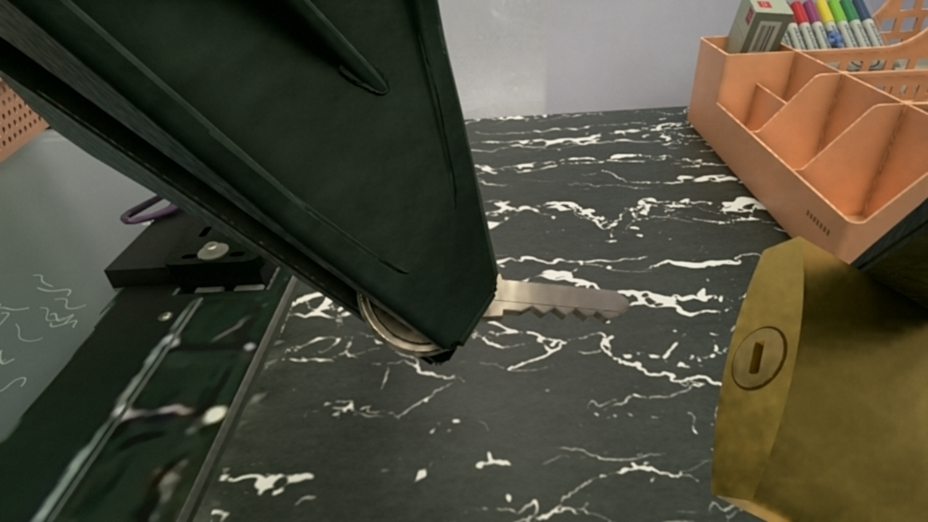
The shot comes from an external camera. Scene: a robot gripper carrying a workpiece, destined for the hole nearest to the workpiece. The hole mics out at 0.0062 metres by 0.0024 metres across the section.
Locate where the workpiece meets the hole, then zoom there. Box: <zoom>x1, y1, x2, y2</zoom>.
<zoom>370, 60, 800, 490</zoom>
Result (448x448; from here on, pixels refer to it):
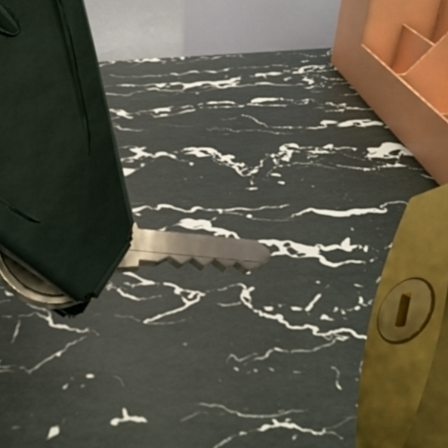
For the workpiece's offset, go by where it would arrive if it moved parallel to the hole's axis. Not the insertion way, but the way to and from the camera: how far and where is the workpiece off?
3.8 mm too close to the camera
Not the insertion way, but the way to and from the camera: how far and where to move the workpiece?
3.8 mm farther from the camera
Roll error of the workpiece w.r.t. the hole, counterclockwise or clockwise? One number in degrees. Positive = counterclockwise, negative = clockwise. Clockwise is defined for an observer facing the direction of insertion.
+12
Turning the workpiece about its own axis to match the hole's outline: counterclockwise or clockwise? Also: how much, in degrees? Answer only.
Clockwise, 12°
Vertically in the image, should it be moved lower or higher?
Higher
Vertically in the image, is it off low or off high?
Low
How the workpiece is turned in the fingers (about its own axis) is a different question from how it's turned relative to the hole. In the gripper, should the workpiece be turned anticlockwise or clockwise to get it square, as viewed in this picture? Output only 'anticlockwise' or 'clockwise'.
clockwise
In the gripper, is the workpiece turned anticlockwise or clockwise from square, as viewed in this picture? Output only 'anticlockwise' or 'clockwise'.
anticlockwise
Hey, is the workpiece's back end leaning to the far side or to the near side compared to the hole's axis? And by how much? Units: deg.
Near side, 9°
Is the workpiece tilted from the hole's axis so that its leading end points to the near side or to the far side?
Far side
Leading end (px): x=267, y=255
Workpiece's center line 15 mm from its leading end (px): x=174, y=246
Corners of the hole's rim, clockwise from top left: x=401, y=293, x=412, y=291, x=405, y=326, x=394, y=328
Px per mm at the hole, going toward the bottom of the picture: 6.2
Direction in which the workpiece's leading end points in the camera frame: [0.97, 0.10, 0.23]
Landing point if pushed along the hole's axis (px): x=411, y=328
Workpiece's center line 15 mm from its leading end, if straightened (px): x=181, y=210
